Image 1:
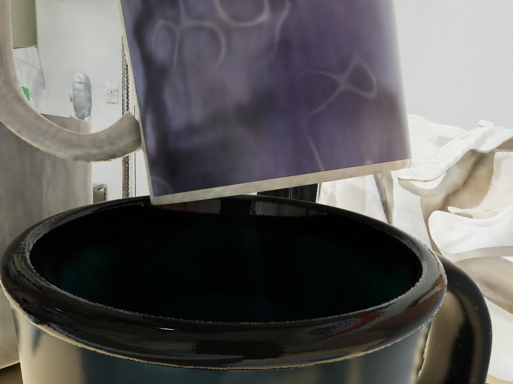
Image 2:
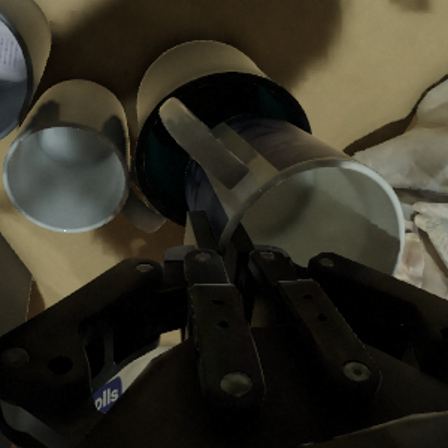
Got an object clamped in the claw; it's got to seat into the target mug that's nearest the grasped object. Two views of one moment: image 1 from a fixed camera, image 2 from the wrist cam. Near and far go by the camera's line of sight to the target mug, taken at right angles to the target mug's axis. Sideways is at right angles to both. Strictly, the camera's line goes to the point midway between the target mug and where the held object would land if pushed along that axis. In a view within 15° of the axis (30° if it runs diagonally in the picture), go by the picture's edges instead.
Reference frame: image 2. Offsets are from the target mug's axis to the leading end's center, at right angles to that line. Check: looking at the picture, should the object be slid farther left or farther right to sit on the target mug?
Farther left
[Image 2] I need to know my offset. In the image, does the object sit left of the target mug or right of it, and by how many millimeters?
Right of it, 8 mm
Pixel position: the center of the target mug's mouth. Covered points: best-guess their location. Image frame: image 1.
(238, 222)
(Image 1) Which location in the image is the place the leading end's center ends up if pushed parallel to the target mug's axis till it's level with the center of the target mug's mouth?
(274, 218)
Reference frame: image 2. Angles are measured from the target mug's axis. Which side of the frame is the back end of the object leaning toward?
Right
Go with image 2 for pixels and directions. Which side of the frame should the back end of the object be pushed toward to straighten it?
Left
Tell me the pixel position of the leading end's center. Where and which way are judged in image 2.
(251, 180)
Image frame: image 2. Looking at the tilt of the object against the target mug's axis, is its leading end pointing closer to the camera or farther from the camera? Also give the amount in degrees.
12.0 degrees farther
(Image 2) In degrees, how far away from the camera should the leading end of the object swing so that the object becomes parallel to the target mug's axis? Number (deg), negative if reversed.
-12.0
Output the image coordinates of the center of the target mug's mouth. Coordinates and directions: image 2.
(227, 162)
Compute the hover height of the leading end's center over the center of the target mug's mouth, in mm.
11
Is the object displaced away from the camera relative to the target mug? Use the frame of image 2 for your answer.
Yes
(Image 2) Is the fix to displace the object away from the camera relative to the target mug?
No
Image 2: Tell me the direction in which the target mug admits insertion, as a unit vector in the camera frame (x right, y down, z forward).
[0.00, -0.56, 0.83]
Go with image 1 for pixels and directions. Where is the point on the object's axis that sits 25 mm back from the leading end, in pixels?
(265, 105)
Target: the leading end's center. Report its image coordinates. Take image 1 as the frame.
(276, 185)
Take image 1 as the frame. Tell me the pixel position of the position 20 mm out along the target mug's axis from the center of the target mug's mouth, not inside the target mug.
(242, 153)
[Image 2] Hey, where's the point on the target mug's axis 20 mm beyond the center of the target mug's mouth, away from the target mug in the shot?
(235, 180)
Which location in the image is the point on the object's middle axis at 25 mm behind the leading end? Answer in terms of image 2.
(264, 196)
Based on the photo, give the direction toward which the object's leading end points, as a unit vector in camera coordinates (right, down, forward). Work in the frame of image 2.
[0.00, -0.36, 0.93]
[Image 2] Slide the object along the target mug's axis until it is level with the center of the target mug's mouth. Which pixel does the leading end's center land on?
(246, 170)
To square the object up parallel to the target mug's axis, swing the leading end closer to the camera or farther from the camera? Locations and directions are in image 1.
farther
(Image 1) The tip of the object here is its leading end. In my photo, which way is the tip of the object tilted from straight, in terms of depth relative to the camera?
Toward the camera
